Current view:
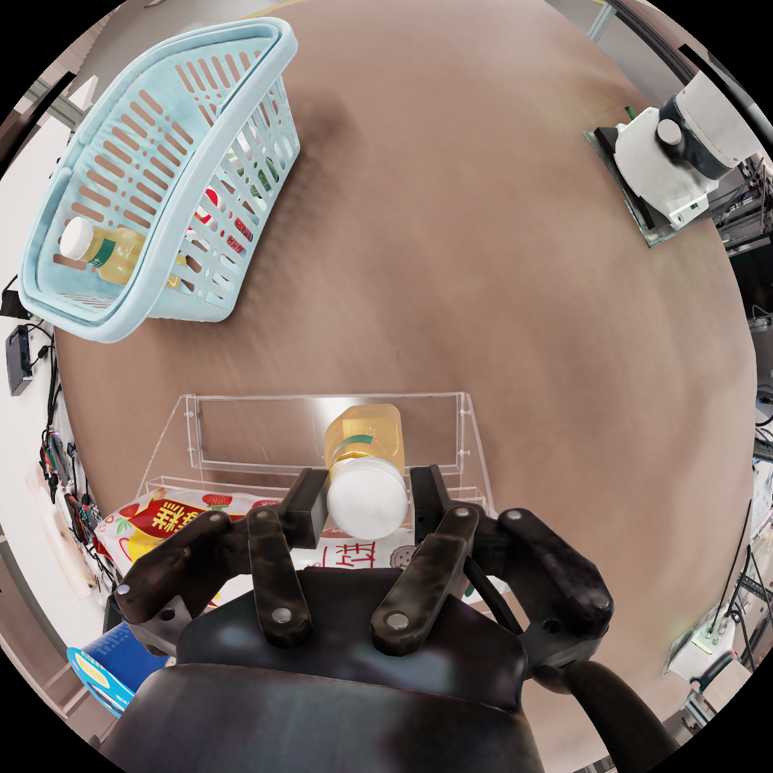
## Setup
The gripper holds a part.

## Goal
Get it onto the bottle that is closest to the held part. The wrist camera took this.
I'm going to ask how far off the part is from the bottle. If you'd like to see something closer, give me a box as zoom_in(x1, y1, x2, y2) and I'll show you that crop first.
zoom_in(260, 380, 450, 570)
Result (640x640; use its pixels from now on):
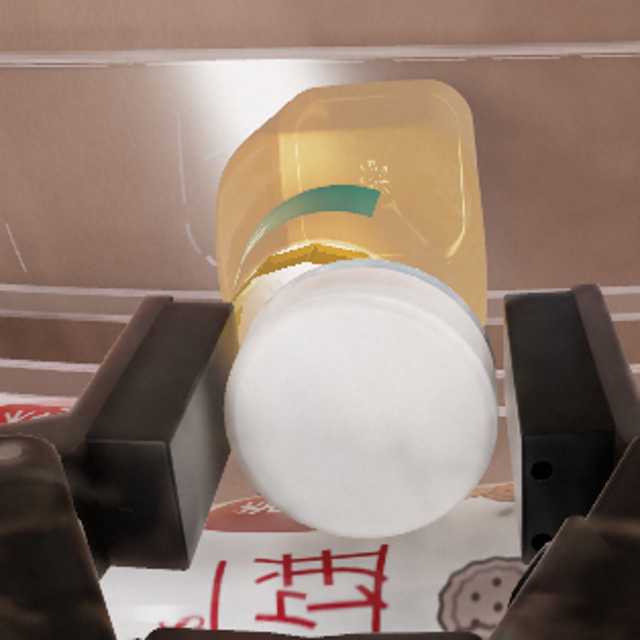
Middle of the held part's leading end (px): (367, 379)
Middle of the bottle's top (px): (315, 360)
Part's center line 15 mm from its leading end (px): (360, 418)
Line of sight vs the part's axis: 22.4°
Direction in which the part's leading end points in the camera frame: [0.02, -0.05, 1.00]
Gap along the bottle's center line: 8 mm
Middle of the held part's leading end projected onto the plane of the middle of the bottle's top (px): (371, 360)
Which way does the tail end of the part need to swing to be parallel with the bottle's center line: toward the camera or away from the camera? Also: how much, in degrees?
Toward, 0.5°
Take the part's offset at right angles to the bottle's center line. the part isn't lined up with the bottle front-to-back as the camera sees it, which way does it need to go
back, away from the camera
